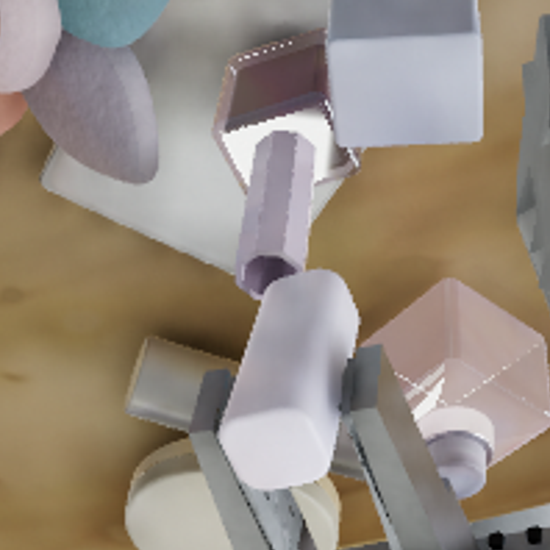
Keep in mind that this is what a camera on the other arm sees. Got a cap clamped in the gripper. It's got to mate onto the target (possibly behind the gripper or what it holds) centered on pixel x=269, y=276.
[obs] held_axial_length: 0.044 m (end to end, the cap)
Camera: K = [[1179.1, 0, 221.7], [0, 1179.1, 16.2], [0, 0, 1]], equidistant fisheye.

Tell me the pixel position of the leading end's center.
(312, 307)

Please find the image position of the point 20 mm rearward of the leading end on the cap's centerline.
(296, 368)

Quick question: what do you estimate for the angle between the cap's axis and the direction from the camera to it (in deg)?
33

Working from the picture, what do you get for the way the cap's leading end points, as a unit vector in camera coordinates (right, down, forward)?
[0.20, -0.31, 0.93]

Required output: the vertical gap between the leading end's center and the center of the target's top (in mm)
9.1

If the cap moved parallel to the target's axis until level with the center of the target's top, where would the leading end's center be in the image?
(315, 275)

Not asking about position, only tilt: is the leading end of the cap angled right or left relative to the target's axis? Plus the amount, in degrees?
5 degrees right

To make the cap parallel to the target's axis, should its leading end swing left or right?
left

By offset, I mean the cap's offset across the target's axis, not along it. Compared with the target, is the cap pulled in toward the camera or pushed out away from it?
Pulled in

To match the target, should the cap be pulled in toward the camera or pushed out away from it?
Pushed out

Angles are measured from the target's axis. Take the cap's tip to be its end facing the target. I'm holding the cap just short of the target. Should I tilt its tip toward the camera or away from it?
Toward the camera.

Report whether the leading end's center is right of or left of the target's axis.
right

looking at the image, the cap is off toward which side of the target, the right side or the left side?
the right side

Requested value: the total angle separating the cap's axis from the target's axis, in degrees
12
